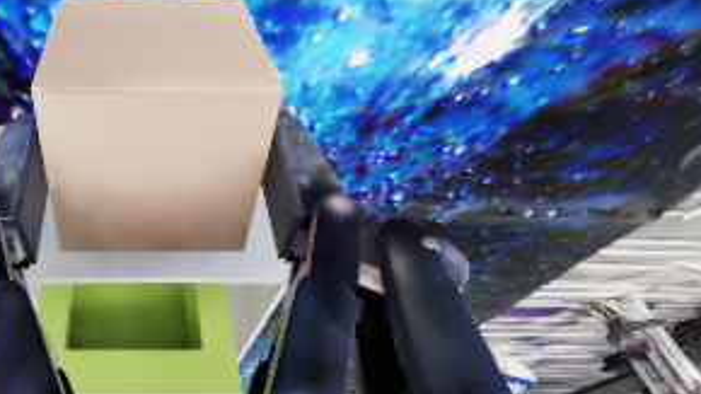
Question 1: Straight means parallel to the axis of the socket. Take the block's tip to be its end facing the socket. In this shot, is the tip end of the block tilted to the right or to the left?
It's tilted to the right.
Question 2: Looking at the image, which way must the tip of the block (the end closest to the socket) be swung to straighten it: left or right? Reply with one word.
left
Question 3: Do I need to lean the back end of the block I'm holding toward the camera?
Yes.
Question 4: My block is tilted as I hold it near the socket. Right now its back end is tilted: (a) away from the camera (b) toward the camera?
a
